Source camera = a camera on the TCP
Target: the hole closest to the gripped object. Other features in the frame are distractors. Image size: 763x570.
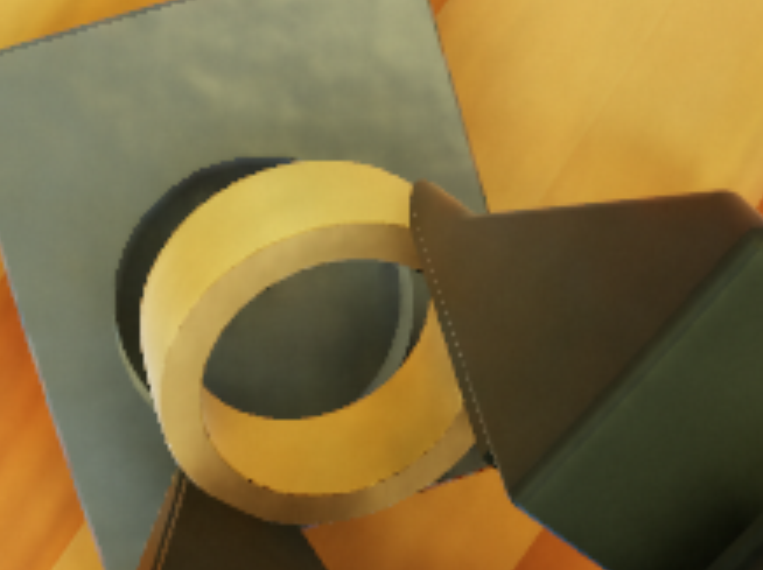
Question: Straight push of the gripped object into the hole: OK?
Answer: Not yet. Swing the gripped object's back end 7 degrees left and 23 degrees toward the top of the picture, pivoting on its leading end. Shift the gripped object 3.1 mm left and 2.0 mm toward the bottom of the picture. Then push it straight in.
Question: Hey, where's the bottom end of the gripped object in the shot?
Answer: (306, 313)
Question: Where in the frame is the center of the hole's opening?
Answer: (264, 307)
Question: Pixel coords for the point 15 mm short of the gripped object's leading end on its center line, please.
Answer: (339, 383)
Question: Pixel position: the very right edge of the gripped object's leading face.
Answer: (465, 299)
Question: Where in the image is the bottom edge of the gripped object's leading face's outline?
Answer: (291, 449)
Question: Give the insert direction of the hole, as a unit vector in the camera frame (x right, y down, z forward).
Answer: [-0.15, -0.02, 0.99]
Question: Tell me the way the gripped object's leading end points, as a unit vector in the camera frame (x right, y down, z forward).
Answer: [-0.27, -0.41, 0.87]
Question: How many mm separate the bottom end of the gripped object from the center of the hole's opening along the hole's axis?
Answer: Can't tell exactly when looking along the axis: roughly 6 to 25 mm. A look from the side would settle it.
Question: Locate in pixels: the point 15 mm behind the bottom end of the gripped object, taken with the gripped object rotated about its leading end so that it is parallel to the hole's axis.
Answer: (323, 331)
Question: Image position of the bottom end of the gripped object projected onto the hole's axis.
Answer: (280, 331)
